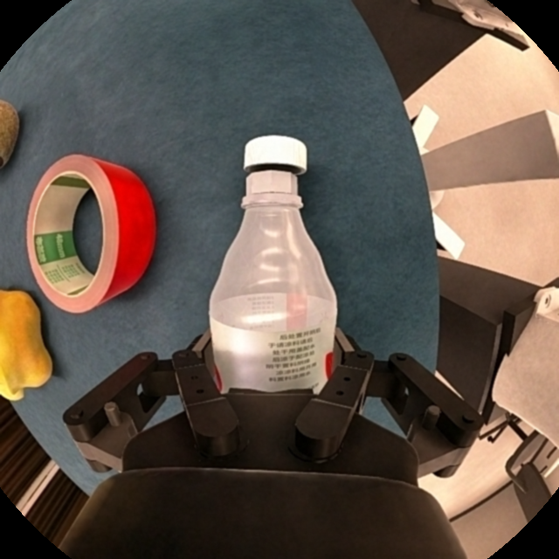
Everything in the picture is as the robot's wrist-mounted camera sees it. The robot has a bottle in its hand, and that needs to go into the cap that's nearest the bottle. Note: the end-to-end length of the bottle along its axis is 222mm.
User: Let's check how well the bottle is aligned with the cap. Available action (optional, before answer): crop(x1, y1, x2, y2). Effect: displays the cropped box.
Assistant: crop(140, 120, 360, 340)
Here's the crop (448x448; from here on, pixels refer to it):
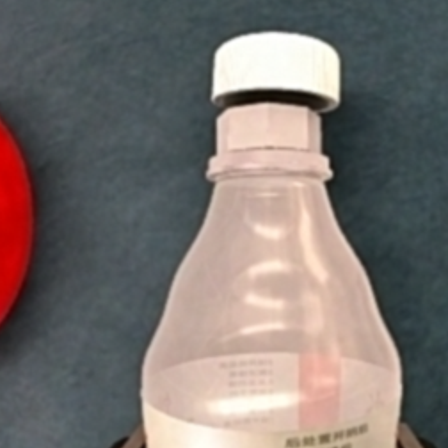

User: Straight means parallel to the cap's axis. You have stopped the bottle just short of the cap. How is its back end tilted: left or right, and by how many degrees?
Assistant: Right, 2°

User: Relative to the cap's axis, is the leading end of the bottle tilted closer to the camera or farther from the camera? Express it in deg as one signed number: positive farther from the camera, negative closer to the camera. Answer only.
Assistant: 4

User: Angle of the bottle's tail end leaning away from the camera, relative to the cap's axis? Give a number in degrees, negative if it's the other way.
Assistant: -4
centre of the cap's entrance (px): (275, 102)
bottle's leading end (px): (268, 116)
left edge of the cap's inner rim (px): (220, 101)
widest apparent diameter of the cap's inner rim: 110 px
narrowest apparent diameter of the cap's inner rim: 24 px
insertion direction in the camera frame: [0.03, -0.97, -0.23]
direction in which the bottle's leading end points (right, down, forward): [-0.01, -0.99, -0.17]
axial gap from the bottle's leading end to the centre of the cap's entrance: 3 mm
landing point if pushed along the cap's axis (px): (269, 104)
